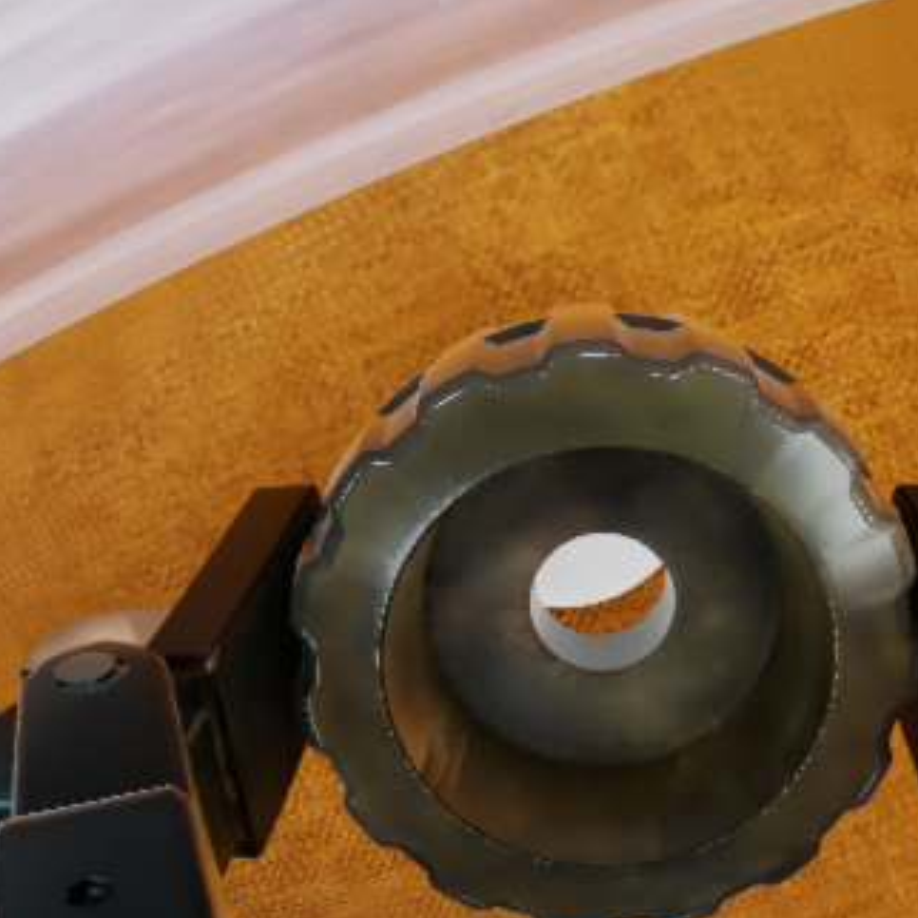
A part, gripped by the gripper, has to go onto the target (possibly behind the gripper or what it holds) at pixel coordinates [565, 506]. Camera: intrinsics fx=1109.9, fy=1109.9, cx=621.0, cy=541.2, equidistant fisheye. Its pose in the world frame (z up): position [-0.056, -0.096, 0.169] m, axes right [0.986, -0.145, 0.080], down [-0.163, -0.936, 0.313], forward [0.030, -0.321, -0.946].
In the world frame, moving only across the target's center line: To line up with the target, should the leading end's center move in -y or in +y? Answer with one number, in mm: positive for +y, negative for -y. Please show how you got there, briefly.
Move right ≈ -2.7 mm, along [1.00, -0.01, 0.00]
Move away from the camera ≈ -7.5 mm, along [-0.01, -1.00, 0.00]
y: -2.7 × -0.01 + -7.5 × -1.0 = 7.5 mm
Final answer: +7.5
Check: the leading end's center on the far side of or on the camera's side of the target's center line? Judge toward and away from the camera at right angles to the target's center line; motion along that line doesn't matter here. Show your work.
Leading end at (599, 570), target at (565, 506)
Gap along the axis ≈ 2.6 mm
Pushed straight on, it lands at (598, 563)
Its miss has a component of 61.4 px away from the camera
Scale that way ≈ 8.19 px/mm
Offset = 61.4 / 8.19 = 7.5 mm
Final answer: Far side
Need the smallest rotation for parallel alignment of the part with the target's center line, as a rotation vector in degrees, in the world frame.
[3, 1, 0]
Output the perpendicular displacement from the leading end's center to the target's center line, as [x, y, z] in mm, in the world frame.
[-2.6, 7.5, 0.0]
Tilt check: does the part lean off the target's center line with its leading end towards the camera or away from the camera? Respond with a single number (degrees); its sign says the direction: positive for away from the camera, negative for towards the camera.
+3
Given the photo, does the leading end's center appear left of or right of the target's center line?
Right
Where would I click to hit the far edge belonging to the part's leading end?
(634, 803)
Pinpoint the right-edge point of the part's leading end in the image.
(859, 532)
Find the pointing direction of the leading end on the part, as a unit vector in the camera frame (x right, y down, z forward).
[-0.05, -0.26, 0.96]
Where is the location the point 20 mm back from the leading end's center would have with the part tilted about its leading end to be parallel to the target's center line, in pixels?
(612, 639)
